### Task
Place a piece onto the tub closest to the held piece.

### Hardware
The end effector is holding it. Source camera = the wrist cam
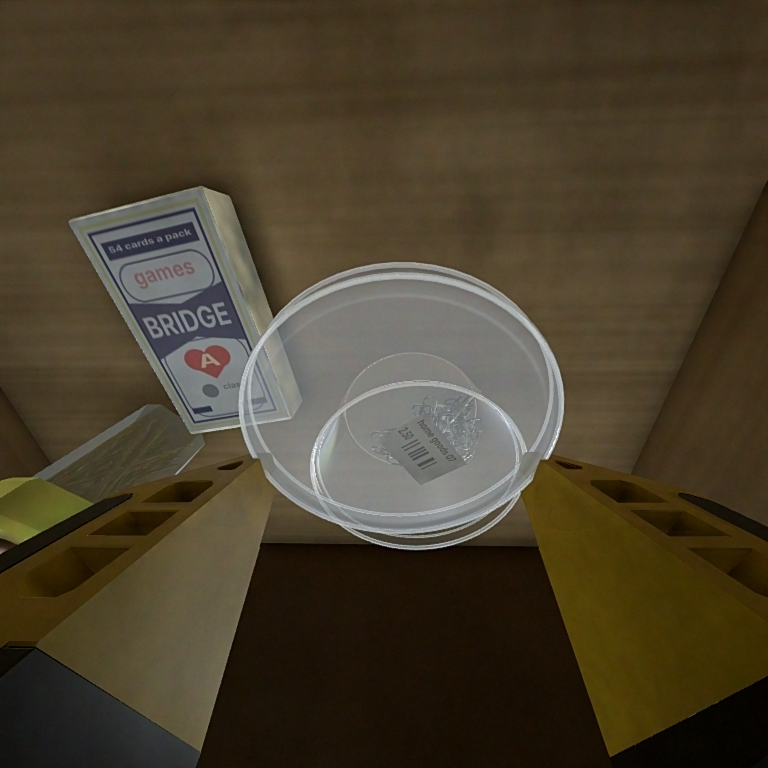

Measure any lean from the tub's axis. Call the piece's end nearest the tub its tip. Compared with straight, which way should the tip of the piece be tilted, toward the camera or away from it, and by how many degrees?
Away from the camera, 4.6°
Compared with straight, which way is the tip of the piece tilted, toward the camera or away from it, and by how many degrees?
Toward the camera, 4.6°
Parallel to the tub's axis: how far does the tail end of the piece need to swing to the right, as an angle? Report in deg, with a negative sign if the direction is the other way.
0.3
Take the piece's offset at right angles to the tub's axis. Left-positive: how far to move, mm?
-5 mm
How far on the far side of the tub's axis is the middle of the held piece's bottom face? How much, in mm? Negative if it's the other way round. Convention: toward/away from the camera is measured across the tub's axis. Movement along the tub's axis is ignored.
-34
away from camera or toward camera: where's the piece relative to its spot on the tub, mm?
toward camera, 34 mm
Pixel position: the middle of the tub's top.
(417, 479)
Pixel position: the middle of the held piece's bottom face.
(397, 421)
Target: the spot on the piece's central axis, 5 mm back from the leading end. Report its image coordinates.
(397, 431)
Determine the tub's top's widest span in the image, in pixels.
218 px
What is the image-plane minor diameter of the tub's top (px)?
168 px
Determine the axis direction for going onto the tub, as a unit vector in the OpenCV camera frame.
[0.03, -0.43, 0.90]
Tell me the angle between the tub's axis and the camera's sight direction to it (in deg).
44.3°
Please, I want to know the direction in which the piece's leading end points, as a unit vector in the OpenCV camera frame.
[0.03, -0.50, 0.87]
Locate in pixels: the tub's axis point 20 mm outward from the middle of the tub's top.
(421, 524)
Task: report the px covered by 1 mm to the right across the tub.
2.5
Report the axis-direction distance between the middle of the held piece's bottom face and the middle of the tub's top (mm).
9 mm
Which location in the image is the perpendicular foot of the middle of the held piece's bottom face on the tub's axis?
(418, 497)
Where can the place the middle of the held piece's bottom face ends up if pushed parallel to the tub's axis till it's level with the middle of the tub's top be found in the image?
(397, 407)
